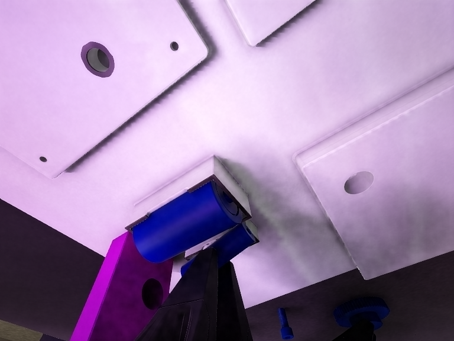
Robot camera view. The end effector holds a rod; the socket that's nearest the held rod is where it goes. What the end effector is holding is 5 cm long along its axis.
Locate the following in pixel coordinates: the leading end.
[187, 276]
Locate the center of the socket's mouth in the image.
[153, 293]
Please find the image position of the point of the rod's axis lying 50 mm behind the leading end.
[249, 230]
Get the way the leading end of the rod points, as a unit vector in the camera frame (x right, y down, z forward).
[-0.78, 0.61, 0.09]
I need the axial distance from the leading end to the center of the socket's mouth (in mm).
30.3 mm
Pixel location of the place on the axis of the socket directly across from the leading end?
[187, 277]
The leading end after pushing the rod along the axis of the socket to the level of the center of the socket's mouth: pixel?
[153, 292]
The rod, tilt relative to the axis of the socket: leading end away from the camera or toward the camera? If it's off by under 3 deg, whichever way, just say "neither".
toward
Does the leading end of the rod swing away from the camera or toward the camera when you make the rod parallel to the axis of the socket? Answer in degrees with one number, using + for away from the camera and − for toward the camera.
8
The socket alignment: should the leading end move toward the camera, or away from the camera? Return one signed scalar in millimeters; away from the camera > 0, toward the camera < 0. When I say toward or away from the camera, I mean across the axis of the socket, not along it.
-0.3
